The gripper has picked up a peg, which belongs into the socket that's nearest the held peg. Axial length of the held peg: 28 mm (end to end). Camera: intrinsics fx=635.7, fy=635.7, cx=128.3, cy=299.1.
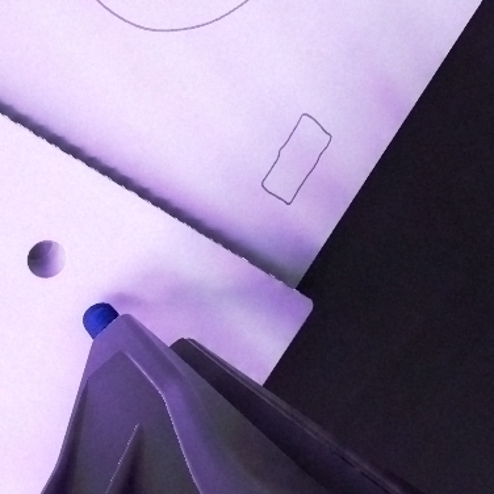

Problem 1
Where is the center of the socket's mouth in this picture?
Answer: (47, 259)

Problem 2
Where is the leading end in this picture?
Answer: (98, 317)

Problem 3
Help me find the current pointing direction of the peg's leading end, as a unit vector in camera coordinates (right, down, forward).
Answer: [-0.35, -0.37, 0.86]

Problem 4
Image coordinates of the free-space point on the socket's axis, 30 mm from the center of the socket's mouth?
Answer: (84, 309)

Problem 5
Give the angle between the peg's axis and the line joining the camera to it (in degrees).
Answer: 30

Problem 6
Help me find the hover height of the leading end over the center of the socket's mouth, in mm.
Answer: 10

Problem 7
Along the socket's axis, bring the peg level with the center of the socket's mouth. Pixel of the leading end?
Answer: (86, 301)

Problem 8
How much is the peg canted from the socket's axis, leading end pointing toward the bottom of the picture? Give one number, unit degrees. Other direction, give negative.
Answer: -1

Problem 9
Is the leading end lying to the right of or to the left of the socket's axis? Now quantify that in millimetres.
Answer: 9 mm right

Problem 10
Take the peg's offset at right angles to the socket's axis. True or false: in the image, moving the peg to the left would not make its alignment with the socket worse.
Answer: True

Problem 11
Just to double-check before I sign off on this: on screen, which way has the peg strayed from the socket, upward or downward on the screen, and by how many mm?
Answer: Downward, 12 mm
